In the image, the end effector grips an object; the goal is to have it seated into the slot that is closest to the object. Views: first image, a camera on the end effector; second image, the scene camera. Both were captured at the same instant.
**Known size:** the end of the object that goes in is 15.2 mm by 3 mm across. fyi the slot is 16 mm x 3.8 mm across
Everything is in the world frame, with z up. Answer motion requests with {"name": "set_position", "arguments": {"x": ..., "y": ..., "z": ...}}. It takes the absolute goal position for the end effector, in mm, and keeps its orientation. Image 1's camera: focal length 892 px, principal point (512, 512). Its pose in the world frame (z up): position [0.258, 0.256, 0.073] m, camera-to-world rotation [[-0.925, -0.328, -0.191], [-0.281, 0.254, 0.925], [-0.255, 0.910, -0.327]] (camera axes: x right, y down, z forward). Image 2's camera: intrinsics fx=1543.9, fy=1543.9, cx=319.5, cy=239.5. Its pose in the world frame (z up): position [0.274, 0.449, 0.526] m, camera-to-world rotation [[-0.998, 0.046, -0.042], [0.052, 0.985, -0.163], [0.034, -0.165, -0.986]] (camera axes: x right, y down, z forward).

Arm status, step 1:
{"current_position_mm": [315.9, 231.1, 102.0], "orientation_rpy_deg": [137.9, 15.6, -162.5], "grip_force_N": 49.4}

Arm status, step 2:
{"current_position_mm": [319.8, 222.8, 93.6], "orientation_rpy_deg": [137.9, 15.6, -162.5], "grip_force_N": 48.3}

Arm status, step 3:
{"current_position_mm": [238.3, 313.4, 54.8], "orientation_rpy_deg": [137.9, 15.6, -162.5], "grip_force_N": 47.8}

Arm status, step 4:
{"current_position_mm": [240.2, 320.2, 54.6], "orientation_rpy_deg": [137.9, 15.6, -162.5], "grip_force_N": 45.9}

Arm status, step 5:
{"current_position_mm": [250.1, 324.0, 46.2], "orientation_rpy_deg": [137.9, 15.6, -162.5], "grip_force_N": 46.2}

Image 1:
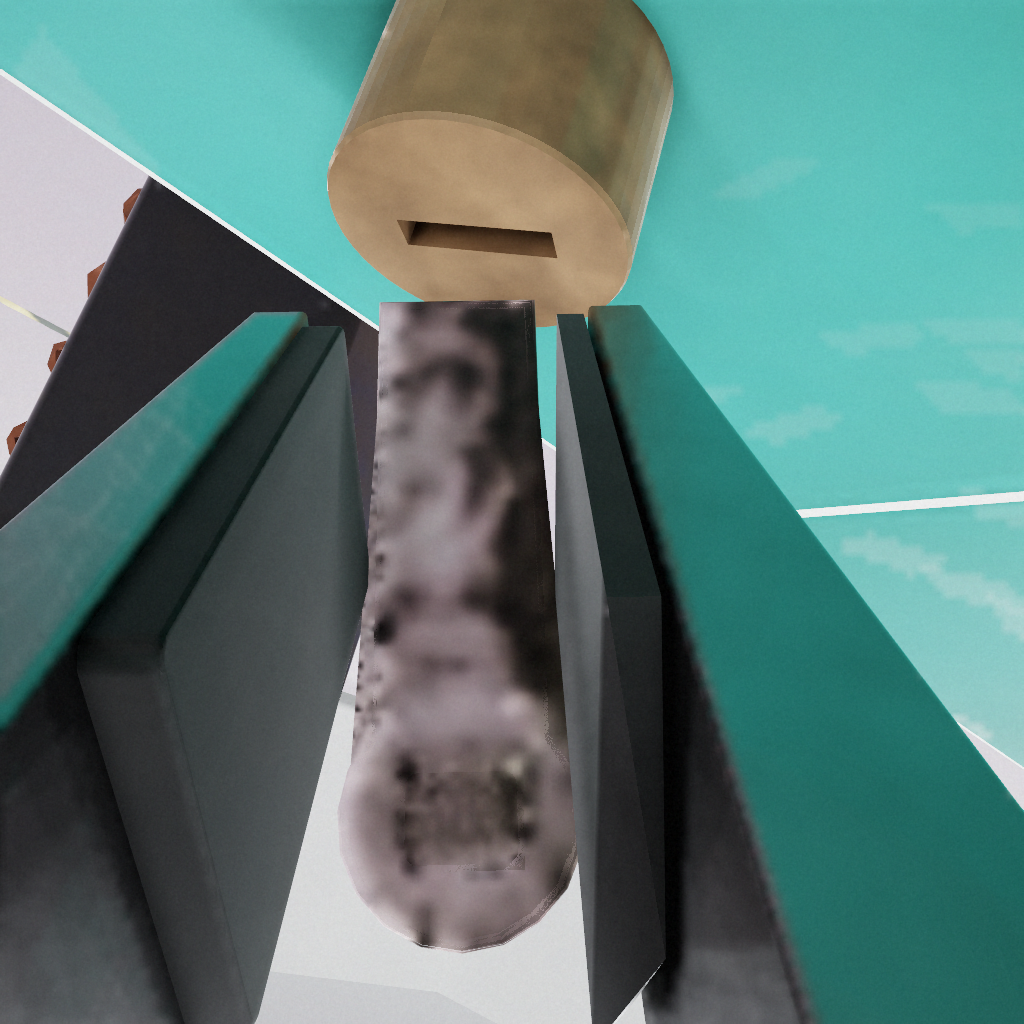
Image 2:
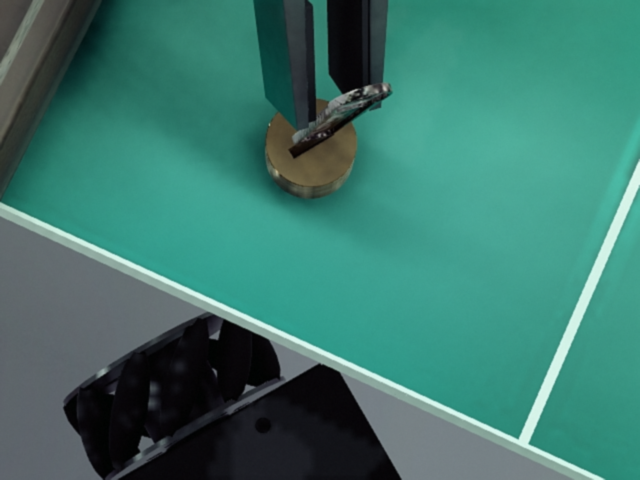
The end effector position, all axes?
[250.1, 324.0, 46.2]

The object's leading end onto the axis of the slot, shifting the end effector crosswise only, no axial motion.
{"name": "set_position", "arguments": {"x": 250.4, "y": 324.4, "z": 46.2}}
